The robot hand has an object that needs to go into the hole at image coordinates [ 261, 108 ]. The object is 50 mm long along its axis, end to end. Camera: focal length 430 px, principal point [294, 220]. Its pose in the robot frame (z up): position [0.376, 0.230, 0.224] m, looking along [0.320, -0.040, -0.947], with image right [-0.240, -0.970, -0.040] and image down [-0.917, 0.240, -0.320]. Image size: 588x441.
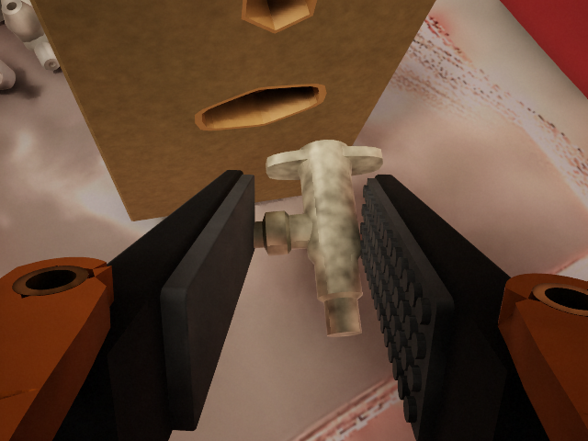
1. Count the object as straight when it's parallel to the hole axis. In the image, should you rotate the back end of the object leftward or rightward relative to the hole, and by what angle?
Rightward, 8.9°
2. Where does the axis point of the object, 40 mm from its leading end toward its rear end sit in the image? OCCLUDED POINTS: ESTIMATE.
[339, 294]
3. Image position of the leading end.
[323, 154]
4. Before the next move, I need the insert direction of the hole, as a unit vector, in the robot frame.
[1.00, 0.00, 0.00]
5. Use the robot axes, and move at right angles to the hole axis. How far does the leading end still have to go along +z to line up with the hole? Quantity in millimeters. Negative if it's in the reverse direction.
+5.5
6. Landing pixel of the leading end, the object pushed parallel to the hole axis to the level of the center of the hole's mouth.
[309, 108]
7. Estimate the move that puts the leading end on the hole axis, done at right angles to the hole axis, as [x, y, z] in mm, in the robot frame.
[0.0, 13.7, 5.5]
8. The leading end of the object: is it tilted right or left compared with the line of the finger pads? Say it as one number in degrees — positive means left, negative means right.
+6.9
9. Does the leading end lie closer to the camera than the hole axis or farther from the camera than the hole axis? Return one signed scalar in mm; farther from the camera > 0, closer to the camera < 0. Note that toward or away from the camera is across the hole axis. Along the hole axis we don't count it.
+6.9
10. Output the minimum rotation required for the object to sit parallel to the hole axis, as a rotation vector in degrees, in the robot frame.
[0, -3, 9]
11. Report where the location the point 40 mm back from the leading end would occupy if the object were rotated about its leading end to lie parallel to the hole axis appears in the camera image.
[364, 292]
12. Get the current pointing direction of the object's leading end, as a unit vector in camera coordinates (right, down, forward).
[-0.08, -0.92, 0.37]
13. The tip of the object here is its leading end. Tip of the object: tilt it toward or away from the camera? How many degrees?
Toward, 4.1°
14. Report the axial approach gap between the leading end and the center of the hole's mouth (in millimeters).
15.7 mm
